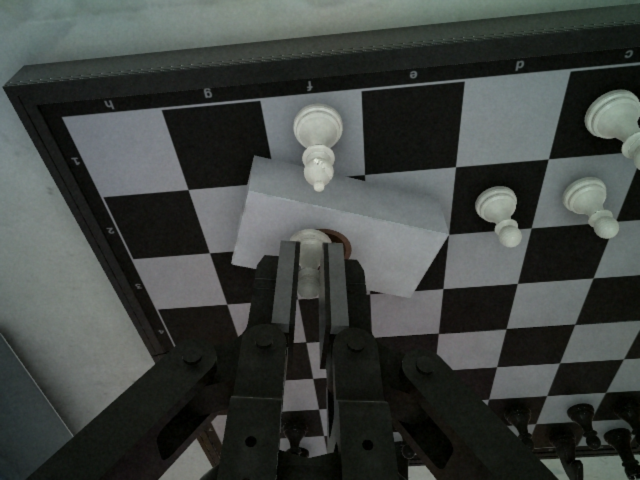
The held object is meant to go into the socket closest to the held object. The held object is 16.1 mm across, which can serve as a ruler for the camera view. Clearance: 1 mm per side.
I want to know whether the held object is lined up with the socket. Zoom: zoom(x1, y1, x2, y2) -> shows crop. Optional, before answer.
zoom(230, 180, 370, 320)
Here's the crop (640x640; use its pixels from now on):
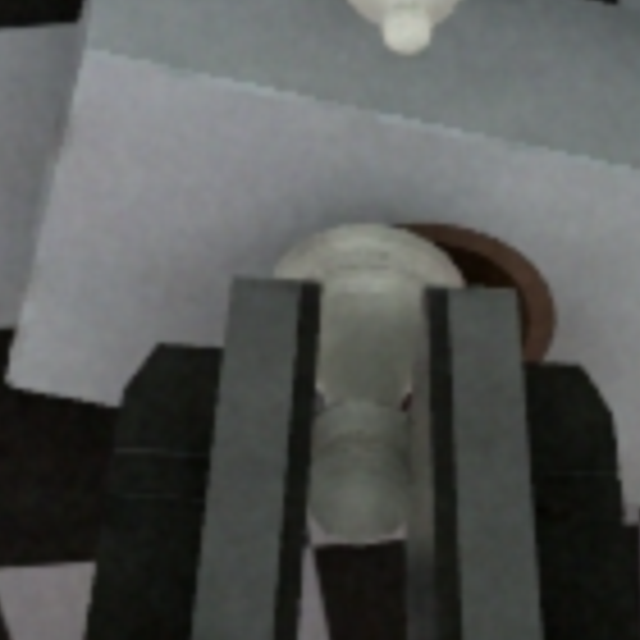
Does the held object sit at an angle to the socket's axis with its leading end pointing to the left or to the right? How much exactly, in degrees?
1° right
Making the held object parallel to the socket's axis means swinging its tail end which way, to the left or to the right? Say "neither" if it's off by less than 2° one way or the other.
neither
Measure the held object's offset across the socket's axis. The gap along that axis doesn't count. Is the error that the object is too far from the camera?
No
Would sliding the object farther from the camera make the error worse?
No
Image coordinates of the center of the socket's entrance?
(422, 323)
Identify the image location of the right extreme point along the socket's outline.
(530, 322)
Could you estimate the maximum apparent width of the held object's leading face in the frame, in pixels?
198
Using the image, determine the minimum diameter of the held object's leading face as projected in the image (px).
146
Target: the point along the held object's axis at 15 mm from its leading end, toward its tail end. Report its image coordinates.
(362, 425)
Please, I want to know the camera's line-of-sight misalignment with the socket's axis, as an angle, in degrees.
44
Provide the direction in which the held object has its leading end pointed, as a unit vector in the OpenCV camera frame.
[0.01, -0.67, 0.75]
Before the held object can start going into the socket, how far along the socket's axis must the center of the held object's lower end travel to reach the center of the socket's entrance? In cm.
0.2 cm
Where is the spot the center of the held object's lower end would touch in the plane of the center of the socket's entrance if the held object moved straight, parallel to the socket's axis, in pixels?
(367, 273)
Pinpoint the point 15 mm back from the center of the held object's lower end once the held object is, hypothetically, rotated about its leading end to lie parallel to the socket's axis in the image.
(366, 426)
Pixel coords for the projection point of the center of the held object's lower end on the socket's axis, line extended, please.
(423, 343)
